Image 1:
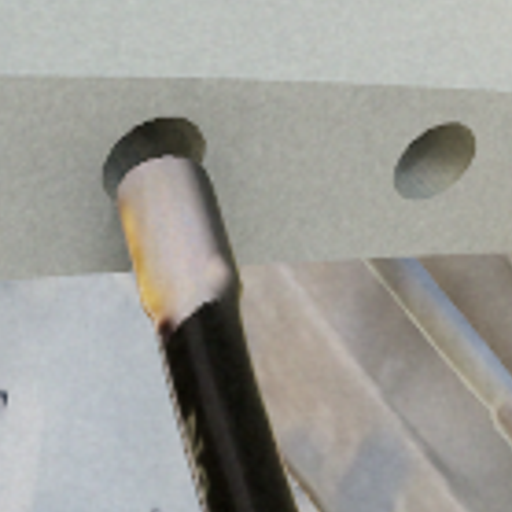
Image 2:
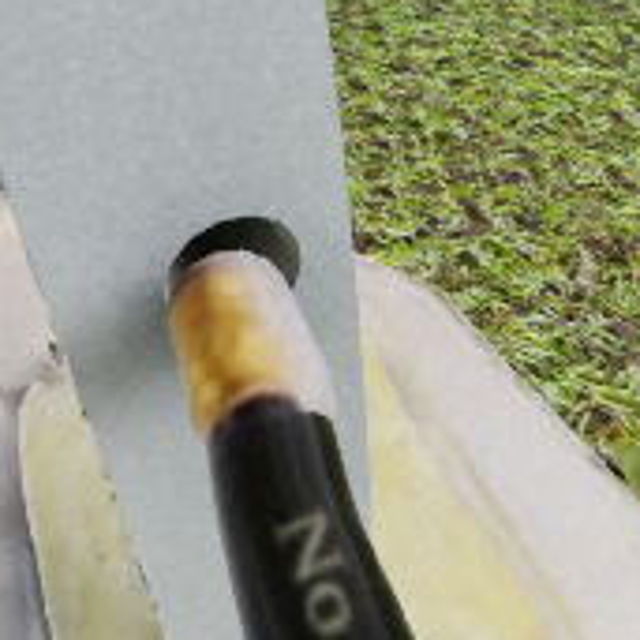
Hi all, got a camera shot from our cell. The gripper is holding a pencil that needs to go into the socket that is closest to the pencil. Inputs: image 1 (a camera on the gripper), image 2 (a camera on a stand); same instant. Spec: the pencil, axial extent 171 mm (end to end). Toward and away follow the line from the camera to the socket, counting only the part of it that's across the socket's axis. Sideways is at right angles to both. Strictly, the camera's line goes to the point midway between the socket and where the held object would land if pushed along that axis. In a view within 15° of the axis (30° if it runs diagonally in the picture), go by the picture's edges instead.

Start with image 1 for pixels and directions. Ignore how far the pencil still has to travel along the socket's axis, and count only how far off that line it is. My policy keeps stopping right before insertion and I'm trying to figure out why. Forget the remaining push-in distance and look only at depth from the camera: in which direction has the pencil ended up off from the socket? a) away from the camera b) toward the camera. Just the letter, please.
a

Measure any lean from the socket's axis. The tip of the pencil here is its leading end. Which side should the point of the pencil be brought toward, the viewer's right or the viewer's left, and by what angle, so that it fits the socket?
The viewer's left, 12°
